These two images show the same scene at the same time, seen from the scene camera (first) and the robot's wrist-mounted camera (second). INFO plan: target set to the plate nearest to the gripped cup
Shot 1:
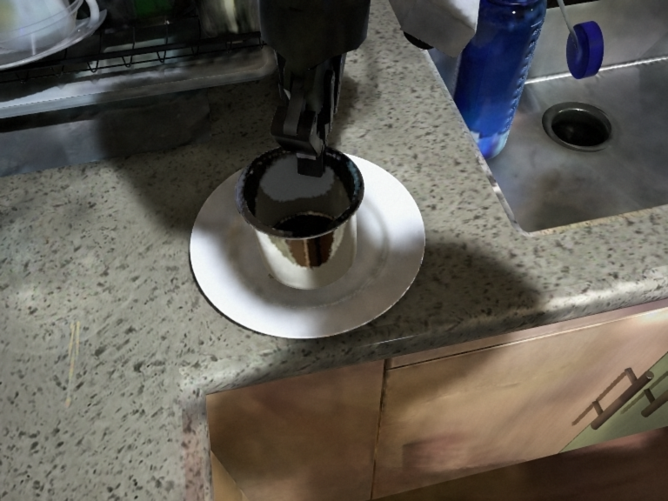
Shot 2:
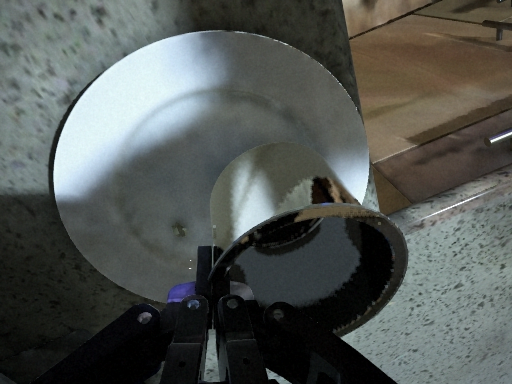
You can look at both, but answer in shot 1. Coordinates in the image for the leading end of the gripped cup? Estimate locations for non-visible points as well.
(309, 249)

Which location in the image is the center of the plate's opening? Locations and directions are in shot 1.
(304, 232)

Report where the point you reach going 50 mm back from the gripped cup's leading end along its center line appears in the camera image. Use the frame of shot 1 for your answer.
(303, 214)

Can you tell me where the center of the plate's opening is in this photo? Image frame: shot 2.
(224, 202)

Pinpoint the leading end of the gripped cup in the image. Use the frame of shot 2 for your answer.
(272, 197)

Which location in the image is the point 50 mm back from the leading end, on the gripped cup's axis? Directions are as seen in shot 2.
(293, 245)

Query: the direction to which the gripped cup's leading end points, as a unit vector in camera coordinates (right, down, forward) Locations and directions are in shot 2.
[-0.19, -0.53, 0.83]

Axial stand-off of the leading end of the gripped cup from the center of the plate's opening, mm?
17 mm

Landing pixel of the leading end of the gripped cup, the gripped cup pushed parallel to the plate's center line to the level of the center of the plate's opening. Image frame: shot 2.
(267, 185)

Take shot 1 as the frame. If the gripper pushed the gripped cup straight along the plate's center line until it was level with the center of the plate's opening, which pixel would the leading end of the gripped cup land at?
(310, 260)

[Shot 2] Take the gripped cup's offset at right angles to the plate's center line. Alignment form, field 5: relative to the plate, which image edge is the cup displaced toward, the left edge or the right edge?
Right edge

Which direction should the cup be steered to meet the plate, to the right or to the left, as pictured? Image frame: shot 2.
It should be steered to the left.

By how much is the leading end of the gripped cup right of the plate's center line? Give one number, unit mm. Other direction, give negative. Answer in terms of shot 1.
+2

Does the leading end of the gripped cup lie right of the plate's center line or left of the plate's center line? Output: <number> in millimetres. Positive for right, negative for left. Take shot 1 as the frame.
+2
